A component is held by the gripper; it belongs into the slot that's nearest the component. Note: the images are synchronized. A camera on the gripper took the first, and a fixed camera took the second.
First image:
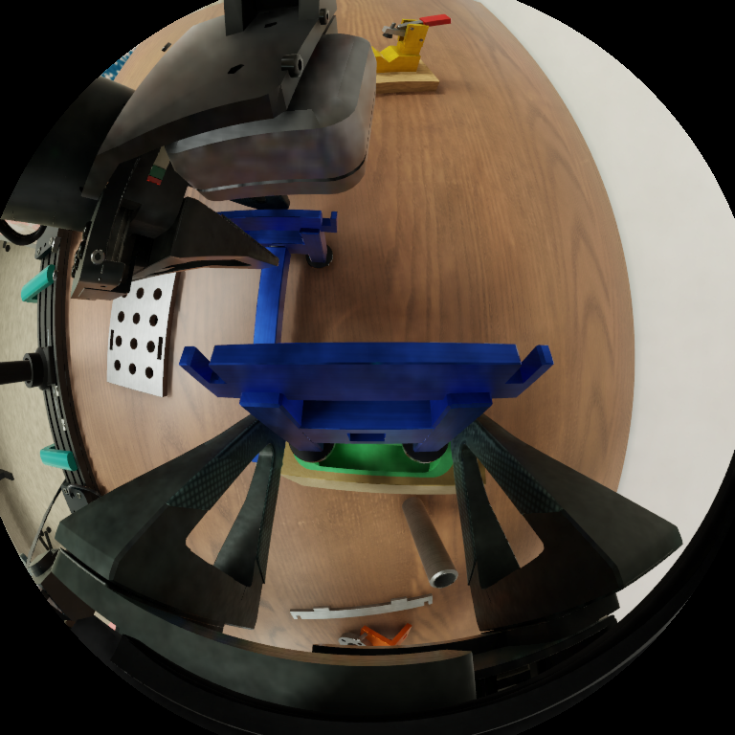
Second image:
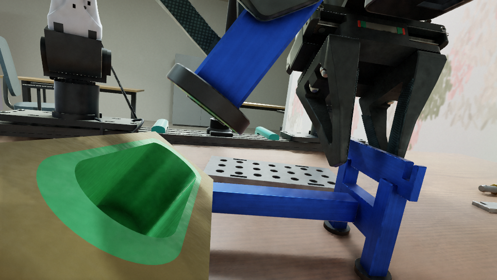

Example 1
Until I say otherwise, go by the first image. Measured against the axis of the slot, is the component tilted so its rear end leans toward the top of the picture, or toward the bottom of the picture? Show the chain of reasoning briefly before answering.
Leading end at (368, 441)
50 mm back along its center line: (365, 405)
If it were straight, that would be at (363, 395)
The difference has a component of 9.9 px toward the bottom of the picture
At about 3.12 px/mm, that's 9.9 / 3.12 = 3.2 mm
Its rear end leans asin(3.2 / 50) = 4° that way, so its leading end points toward the top of the picture
Answer: Down
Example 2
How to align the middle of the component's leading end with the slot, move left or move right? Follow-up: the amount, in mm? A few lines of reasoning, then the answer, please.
Leading end at (368, 441), slot at (373, 448)
Gap along the axis ≈ 25.9 mm
Pushed straight in, it lands at (369, 453)
Its miss has a component of 3.7 px left
Scale that way ≈ 1.81 px/mm
Offset = 3.7 / 1.81 = 2.0 mm
Answer: 2.0 mm right
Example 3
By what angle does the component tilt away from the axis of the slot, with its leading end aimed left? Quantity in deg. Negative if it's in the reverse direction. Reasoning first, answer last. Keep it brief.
Leading end at (368, 441)
50 mm back along its center line: (365, 405)
If it were straight, that would be at (363, 395)
The difference has a component of 2.2 px right
At about 3.42 px/mm, that's 2.2 / 3.42 = 0.6 mm
Its rear end leans asin(0.6 / 50) = 1° that way, so its leading end points left
Answer: 1
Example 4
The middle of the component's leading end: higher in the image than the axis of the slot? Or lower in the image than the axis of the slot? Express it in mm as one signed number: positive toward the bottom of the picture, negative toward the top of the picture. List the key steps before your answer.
Leading end at (368, 441), slot at (373, 448)
Gap along the axis ≈ 25.9 mm
Pushed straight in, it lands at (369, 453)
Its miss has a component of 5.0 px toward the bottom of the picture
Scale that way ≈ 1.74 px/mm
Offset = 5.0 / 1.74 = 2.9 mm
Answer: 2.9
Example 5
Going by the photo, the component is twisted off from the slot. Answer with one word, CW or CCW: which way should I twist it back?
CW
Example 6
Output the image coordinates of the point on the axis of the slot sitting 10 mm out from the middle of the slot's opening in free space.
(373, 443)
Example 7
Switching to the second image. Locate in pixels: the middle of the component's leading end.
(205, 109)
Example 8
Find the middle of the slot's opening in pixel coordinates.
(161, 172)
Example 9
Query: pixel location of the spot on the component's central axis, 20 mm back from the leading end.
(240, 65)
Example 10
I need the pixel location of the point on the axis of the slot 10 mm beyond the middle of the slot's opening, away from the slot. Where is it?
(180, 150)
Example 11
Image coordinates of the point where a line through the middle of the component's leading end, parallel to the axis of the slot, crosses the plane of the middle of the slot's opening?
(155, 165)
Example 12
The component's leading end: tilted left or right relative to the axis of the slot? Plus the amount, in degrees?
4° right
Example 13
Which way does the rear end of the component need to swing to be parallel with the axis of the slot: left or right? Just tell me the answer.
Right
